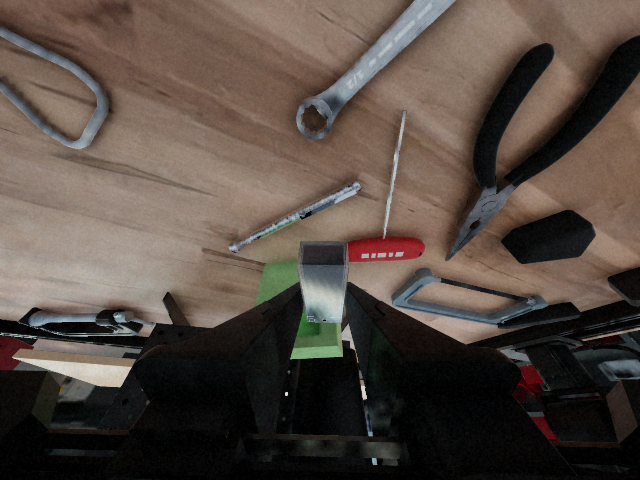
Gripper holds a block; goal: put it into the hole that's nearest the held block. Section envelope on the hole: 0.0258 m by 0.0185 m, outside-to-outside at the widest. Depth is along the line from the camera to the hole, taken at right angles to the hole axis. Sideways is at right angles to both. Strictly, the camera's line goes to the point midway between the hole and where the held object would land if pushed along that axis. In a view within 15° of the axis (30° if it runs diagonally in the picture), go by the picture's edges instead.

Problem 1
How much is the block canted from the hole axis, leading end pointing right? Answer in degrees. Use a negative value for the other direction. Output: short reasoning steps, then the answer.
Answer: Leading end at (324, 311)
50 mm back along its center line: (323, 269)
If it were straight, that would be at (306, 272)
The difference has a component of 15.5 px right
At about 1.86 px/mm, that's 15.5 / 1.86 = 8.3 mm
Its tail end leans asin(8.3 / 50) = 10° that way, so its leading end points left
=> -10

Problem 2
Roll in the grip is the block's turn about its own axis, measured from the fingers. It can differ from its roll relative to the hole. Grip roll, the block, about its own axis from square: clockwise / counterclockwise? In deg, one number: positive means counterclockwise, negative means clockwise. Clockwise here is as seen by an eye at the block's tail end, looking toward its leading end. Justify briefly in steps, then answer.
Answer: Across its leading end, its midline runs from (307, 310) to (341, 311)
Square in the fingers, that would run from (307, 311) to (341, 311)
So it's rolled about 1° clockwise
=> -1

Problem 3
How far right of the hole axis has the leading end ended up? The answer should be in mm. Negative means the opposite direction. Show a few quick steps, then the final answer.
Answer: Leading end at (324, 311), hole at (304, 323)
Gap along the axis ≈ 20.9 mm
Pushed straight in, it lands at (329, 321)
Its miss has a component of 22.6 px right
Scale that way ≈ 1.28 px/mm
Offset = 22.6 / 1.28 = 17.7 mm
=> 17.7

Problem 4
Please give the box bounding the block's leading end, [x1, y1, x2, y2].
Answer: [306, 299, 342, 323]

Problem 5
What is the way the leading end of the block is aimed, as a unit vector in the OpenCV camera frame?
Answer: [0.03, 0.71, 0.71]
